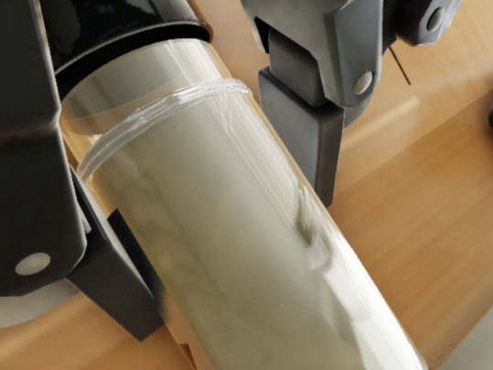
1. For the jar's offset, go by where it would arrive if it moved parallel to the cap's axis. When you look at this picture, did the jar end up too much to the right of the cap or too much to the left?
right

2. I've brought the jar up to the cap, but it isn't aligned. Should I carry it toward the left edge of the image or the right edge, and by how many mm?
The left edge, 0.7 mm

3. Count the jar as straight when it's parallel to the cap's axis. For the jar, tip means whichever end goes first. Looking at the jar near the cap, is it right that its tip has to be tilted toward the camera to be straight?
Yes

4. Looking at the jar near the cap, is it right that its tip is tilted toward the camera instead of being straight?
No
